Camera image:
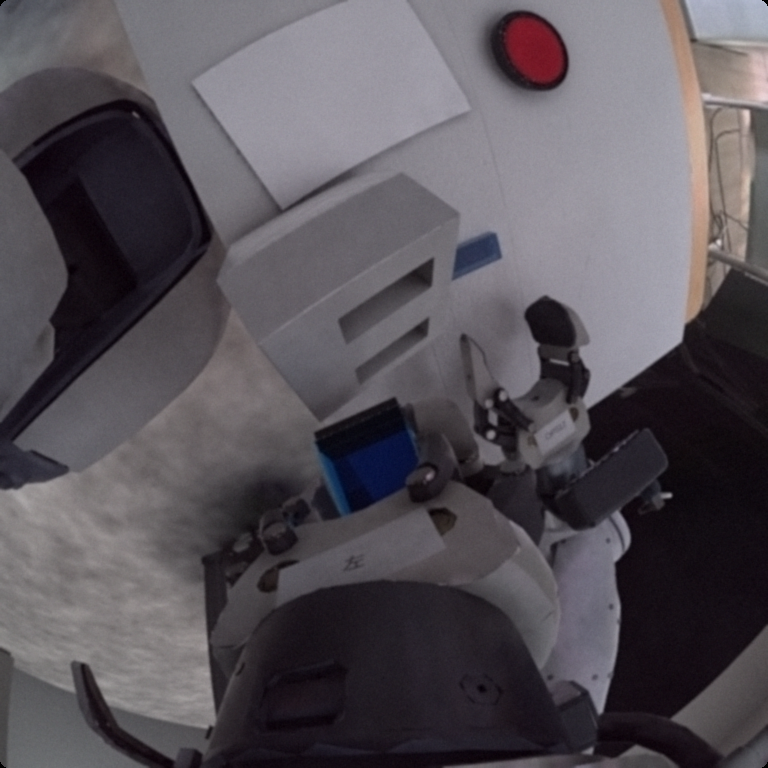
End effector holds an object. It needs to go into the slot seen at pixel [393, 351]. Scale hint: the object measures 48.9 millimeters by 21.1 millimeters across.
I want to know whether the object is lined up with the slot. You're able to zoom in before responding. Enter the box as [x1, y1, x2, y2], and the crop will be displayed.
[230, 230, 530, 530]
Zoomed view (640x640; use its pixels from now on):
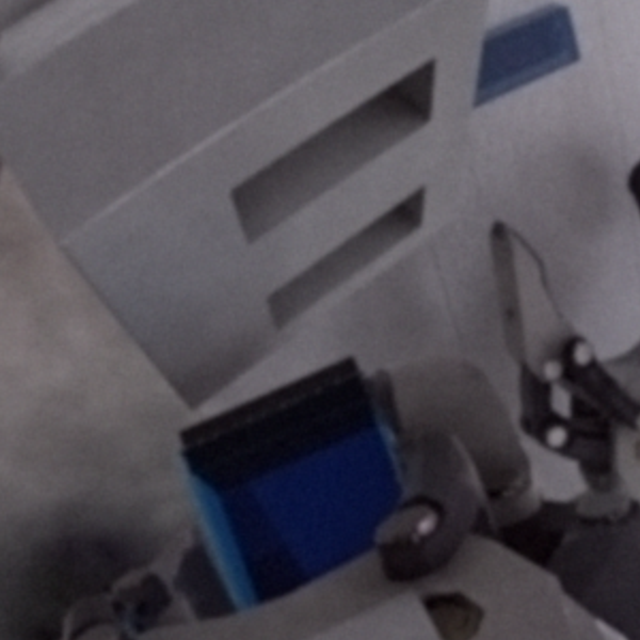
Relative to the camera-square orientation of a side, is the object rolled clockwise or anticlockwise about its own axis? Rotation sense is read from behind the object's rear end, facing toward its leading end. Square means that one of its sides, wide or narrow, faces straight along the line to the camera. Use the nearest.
Anticlockwise
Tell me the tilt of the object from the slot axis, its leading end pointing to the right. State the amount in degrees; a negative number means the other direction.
14.1
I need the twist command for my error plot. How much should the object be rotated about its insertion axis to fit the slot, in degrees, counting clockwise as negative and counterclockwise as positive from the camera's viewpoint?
-4.1°
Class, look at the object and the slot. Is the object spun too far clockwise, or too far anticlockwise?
anticlockwise
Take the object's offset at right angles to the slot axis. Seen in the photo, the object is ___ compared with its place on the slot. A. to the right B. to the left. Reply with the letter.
B
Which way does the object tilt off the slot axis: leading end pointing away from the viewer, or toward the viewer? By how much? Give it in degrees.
Away, 13.4 degrees
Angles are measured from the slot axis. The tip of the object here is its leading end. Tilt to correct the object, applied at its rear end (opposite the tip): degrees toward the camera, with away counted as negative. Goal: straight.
-13.4°
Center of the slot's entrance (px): (349, 259)
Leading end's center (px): (273, 405)
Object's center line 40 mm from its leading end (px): (328, 550)
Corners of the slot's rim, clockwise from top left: (265, 298), (425, 183), (422, 226), (276, 331)
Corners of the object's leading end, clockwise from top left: (176, 429), (351, 352), (365, 382), (202, 453)
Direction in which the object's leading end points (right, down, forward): [-0.34, -0.78, 0.52]
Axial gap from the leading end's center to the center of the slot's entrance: 17.6 mm
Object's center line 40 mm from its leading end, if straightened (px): (373, 531)
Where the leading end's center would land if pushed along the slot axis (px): (233, 353)
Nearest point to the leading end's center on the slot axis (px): (393, 307)
